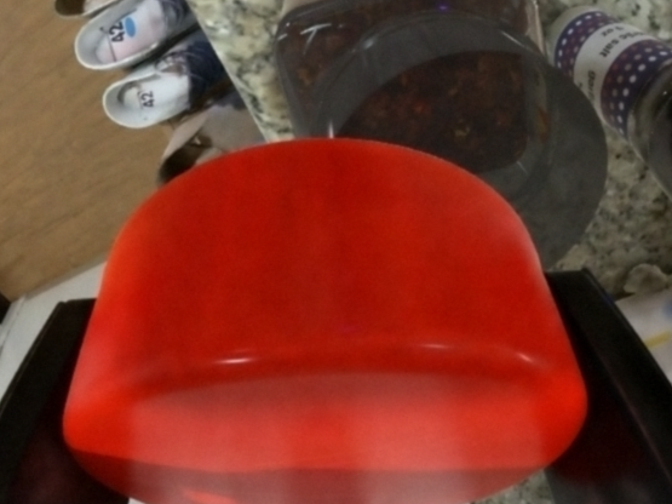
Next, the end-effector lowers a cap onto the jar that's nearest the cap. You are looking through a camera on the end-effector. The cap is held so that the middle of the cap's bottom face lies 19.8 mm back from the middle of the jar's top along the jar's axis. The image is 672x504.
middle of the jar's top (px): x=473, y=201
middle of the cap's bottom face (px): x=322, y=320
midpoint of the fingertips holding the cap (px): x=323, y=327
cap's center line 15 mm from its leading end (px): x=327, y=428
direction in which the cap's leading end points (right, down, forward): [-0.05, -0.76, 0.65]

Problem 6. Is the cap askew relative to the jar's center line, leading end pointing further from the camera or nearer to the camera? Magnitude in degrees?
nearer, 5°

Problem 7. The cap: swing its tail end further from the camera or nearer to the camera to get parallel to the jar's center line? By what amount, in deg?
nearer, 5°

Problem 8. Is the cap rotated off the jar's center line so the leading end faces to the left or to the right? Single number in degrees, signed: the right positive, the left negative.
2
